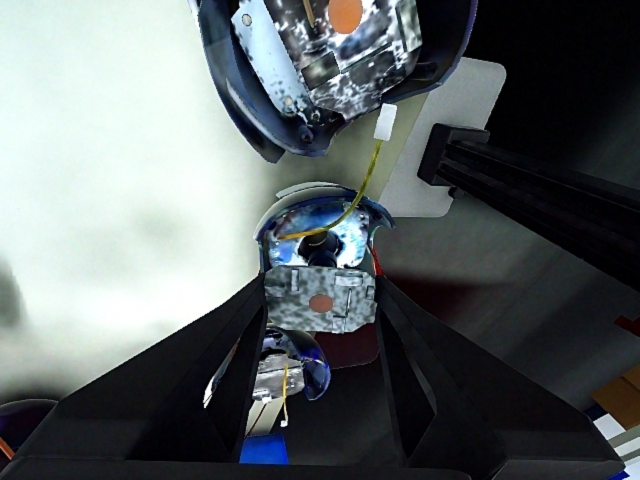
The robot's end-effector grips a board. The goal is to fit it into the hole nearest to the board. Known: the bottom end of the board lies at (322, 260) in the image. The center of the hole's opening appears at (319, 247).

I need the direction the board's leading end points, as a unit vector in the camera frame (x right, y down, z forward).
[0.03, -0.50, 0.86]
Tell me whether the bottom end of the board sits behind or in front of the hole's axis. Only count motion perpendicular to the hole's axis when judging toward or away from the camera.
behind
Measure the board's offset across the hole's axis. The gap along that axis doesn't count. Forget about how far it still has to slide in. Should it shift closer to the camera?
Yes
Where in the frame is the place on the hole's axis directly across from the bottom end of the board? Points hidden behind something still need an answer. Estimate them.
(322, 258)
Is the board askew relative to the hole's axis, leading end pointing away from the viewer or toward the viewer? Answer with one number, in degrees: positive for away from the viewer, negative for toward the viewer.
7
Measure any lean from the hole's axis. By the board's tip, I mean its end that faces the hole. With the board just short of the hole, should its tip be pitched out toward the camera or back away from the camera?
Out toward the camera
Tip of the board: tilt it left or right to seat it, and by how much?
Left by 11°
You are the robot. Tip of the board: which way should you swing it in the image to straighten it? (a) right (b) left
b
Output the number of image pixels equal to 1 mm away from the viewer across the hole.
1.3
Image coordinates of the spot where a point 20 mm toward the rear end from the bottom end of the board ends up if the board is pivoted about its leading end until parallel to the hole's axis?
(330, 285)
